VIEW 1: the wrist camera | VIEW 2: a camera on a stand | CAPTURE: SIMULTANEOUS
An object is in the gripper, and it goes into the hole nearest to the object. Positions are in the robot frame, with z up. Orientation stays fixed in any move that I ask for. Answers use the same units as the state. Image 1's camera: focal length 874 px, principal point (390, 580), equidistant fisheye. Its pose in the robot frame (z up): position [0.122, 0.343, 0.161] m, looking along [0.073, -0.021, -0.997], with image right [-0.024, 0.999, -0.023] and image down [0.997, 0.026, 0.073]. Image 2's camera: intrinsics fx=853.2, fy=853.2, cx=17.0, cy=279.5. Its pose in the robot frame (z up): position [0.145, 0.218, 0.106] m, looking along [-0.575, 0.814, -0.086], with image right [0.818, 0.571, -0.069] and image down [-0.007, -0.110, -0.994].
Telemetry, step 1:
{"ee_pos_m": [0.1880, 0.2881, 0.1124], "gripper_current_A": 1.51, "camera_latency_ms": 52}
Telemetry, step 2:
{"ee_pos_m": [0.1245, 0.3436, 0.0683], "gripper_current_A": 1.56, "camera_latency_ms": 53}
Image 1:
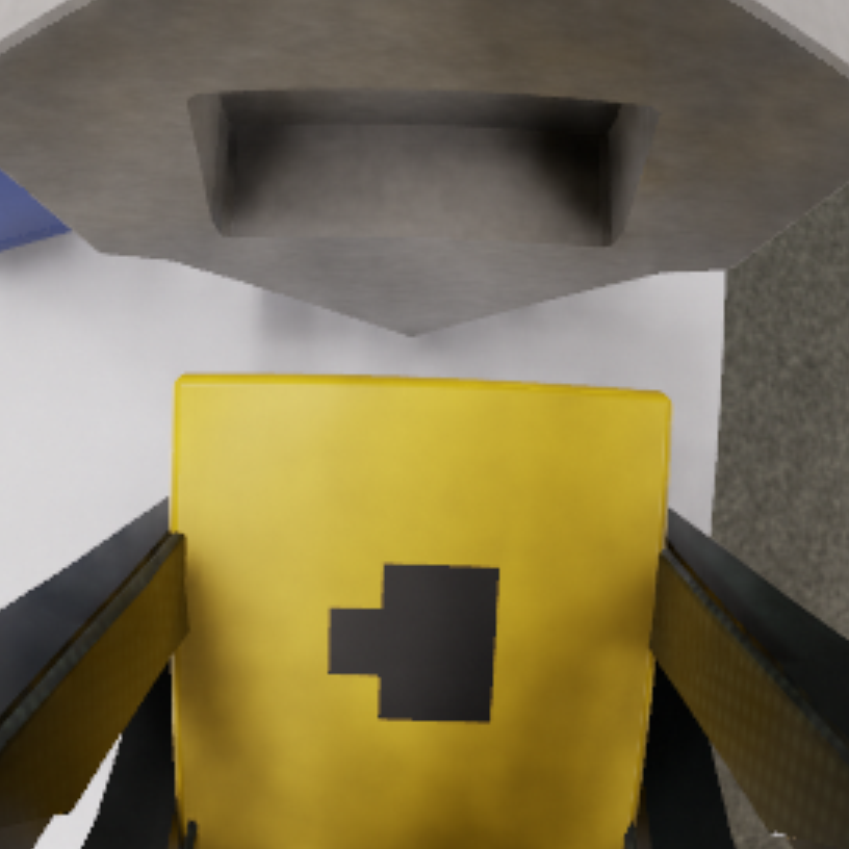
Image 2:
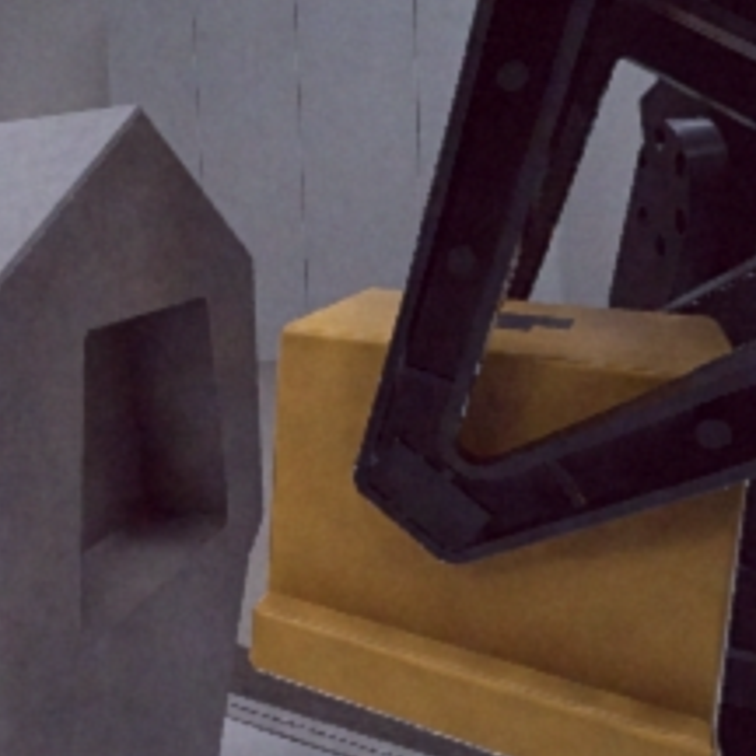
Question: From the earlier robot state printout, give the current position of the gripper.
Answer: [0.1245, 0.3436, 0.0683]
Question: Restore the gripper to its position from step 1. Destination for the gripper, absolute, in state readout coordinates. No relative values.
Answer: [0.1880, 0.2881, 0.1124]
